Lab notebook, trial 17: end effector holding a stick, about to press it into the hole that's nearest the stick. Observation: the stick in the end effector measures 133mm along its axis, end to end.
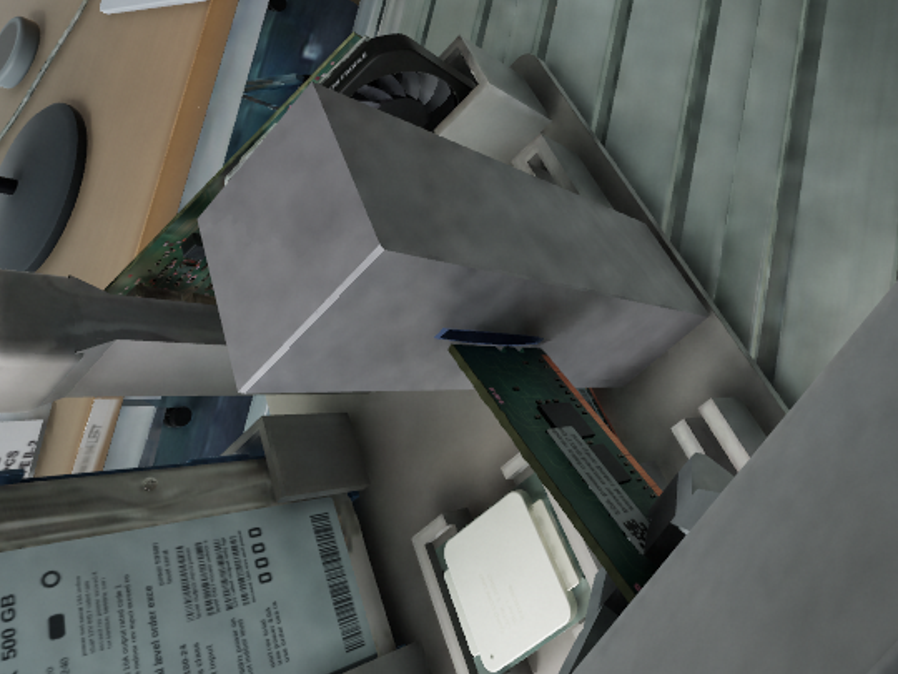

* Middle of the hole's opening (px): x=493, y=338
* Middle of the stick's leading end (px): x=498, y=348
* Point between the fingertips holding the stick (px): x=680, y=529
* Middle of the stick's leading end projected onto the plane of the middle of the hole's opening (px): x=496, y=344
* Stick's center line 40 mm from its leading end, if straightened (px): x=580, y=517
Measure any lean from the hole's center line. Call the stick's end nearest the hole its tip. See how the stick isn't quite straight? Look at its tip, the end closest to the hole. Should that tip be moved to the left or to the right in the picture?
Right
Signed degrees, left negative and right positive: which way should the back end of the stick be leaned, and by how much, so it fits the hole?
-10°
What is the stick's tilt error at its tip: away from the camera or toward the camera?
The tip is off by 8° away from the camera.
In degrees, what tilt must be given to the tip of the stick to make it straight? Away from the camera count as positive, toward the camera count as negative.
-8°
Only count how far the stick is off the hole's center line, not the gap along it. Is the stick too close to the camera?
No.
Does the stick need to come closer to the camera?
Yes.
